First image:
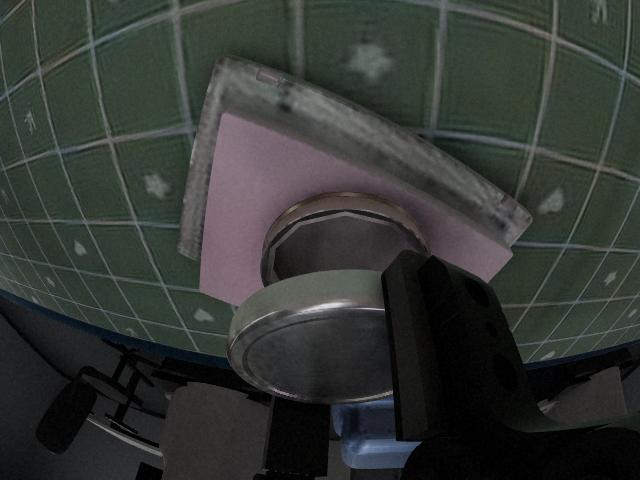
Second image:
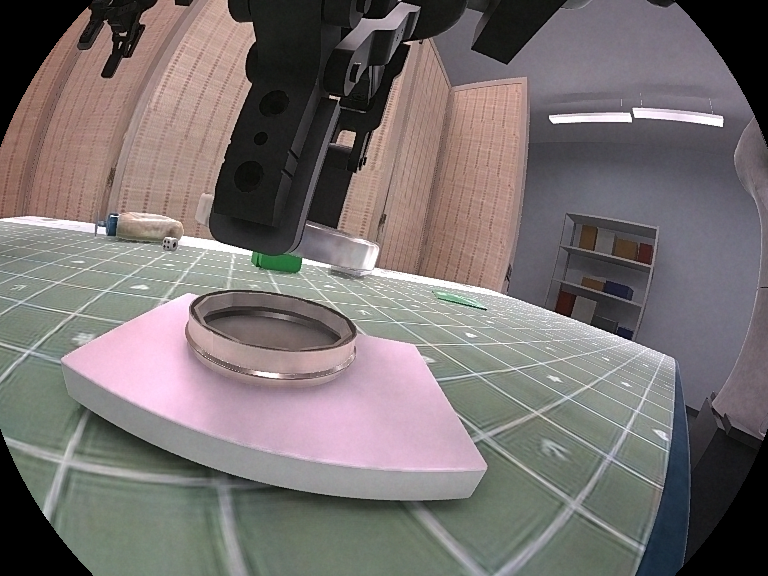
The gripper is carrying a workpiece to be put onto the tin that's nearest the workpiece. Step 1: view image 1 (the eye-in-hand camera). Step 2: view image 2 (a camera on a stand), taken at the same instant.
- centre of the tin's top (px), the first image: [345, 282]
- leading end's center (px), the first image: [342, 345]
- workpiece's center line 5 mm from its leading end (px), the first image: [342, 359]
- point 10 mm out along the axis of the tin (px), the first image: [344, 303]
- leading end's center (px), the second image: [285, 240]
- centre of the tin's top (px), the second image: [274, 313]
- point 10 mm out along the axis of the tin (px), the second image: [277, 287]
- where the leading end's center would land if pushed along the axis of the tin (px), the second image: [273, 312]
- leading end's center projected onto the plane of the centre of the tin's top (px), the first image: [344, 281]
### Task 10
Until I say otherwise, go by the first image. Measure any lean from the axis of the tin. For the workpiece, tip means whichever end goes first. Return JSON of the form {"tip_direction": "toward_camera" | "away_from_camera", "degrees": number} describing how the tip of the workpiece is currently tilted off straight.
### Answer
{"tip_direction": "toward_camera", "degrees": 3}
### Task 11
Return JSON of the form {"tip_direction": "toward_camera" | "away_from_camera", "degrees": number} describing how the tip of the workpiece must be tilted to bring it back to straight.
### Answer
{"tip_direction": "away_from_camera", "degrees": 3}
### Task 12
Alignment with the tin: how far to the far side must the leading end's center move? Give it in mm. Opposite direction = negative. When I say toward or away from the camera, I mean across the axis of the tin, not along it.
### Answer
+0.6
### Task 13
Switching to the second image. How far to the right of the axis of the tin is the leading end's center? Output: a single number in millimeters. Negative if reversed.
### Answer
-0.4
